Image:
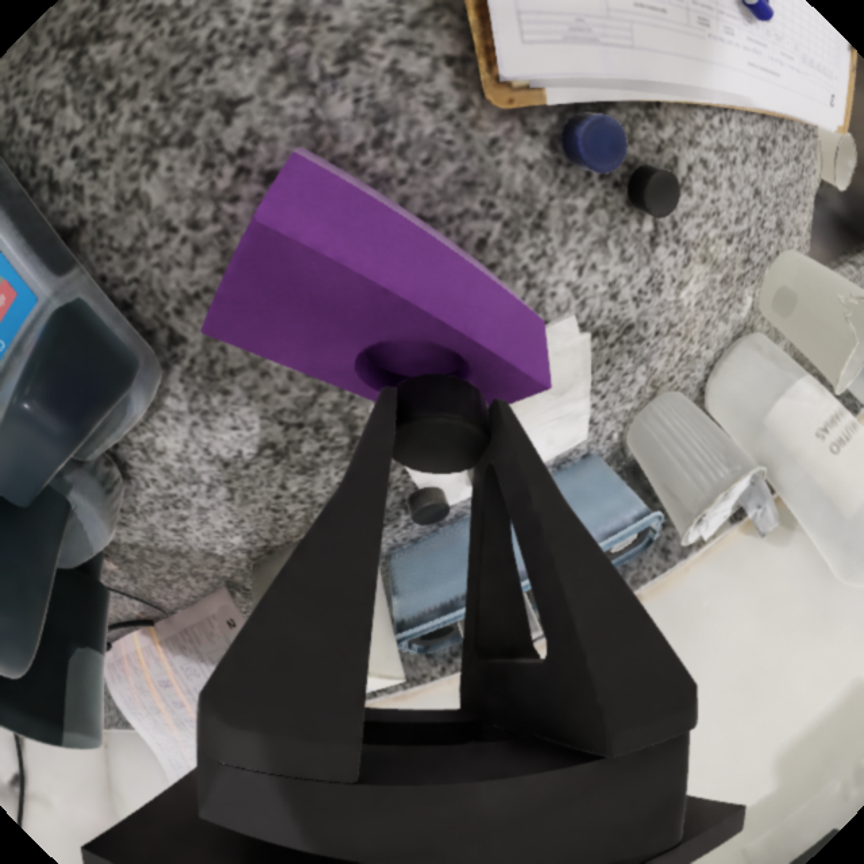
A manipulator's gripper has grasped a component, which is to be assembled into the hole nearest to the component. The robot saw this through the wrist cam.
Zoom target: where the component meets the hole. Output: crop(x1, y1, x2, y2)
crop(270, 260, 540, 530)
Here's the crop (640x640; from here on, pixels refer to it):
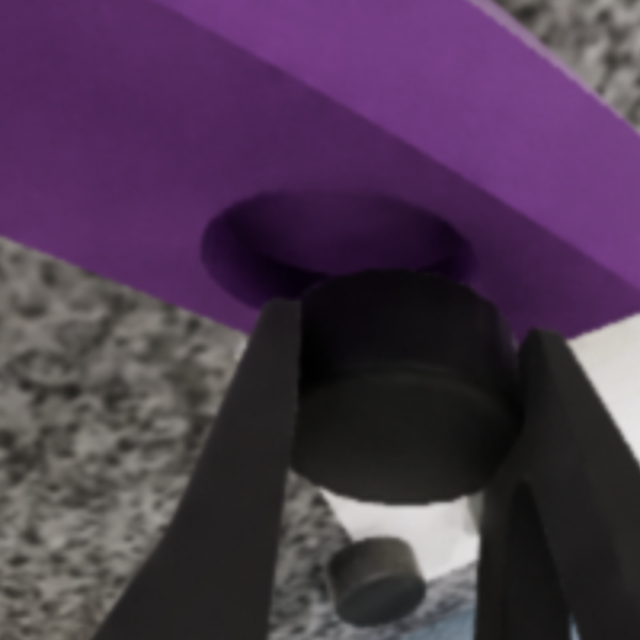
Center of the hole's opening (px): (339, 267)
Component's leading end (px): (395, 347)
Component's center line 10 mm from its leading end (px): (395, 422)
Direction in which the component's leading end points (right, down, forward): [0.01, -0.81, 0.58]
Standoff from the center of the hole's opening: 8.2 mm
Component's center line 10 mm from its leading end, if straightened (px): (390, 432)
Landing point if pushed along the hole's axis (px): (399, 283)
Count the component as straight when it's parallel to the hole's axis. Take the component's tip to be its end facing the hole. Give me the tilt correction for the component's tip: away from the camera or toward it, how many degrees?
Toward the camera, 13°
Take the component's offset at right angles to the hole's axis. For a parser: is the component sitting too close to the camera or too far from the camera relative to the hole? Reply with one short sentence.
It is too far from the camera.
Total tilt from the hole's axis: 13°
